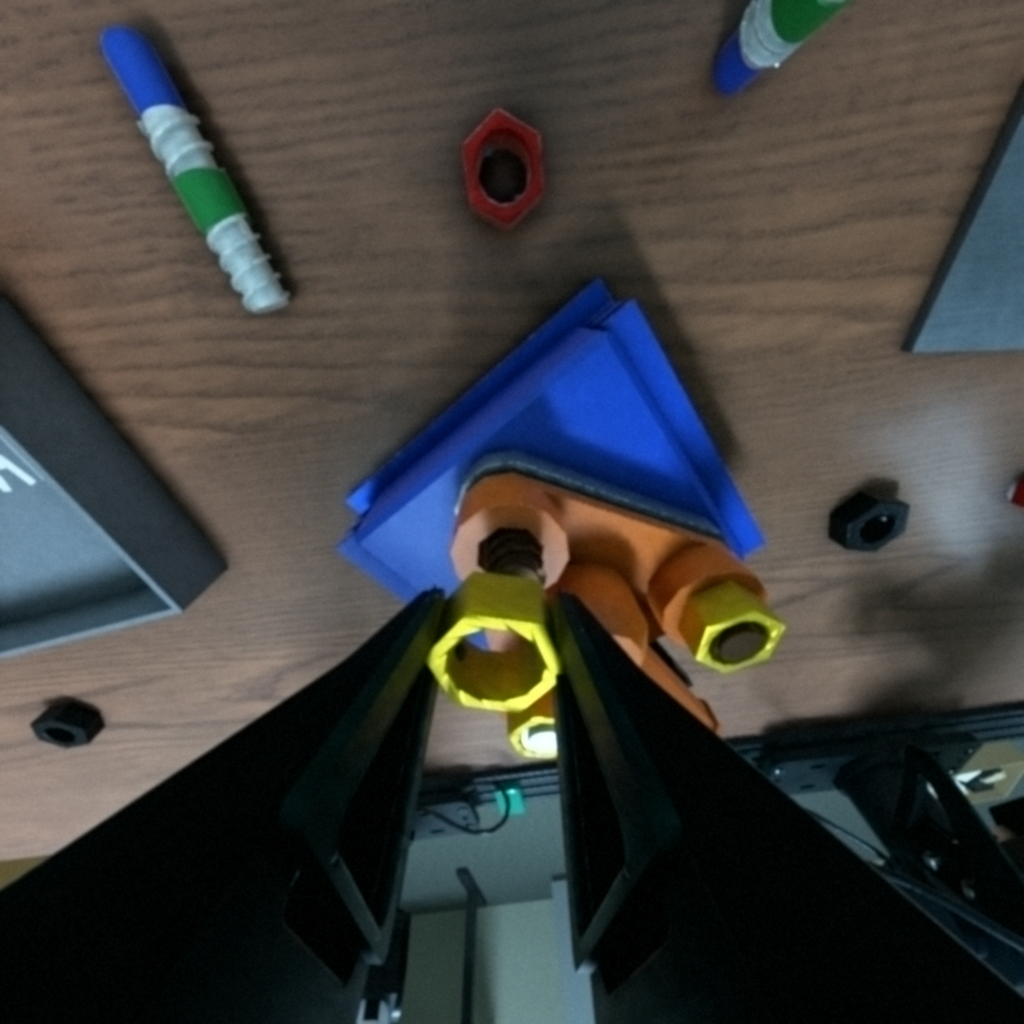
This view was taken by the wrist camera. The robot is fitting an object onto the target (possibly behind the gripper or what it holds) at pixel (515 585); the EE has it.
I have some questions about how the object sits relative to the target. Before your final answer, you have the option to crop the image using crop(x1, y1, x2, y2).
crop(380, 500, 580, 700)
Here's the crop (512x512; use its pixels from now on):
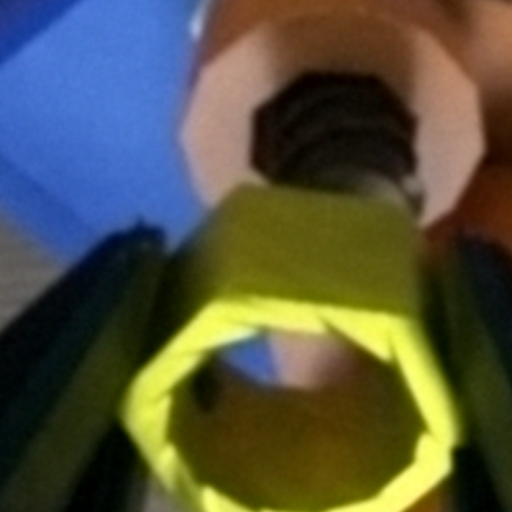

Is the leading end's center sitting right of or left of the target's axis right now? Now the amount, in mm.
left, 5.4 mm

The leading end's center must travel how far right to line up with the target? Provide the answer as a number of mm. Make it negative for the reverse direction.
5.4

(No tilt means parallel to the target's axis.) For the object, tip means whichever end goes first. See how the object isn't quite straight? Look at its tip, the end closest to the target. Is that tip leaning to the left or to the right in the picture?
Right

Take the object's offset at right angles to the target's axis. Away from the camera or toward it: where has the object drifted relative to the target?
Toward it

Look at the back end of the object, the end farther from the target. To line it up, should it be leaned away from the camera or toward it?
Away

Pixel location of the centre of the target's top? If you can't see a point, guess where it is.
(346, 219)

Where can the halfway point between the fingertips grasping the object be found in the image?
(304, 281)

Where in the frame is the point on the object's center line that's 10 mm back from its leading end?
(298, 377)

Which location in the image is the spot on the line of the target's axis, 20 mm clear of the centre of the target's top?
(356, 346)

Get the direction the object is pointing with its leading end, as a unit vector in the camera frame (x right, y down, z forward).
[0.01, -0.42, 0.91]

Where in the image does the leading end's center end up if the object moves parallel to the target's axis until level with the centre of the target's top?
(301, 204)

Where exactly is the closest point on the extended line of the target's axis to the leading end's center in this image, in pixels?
(354, 320)
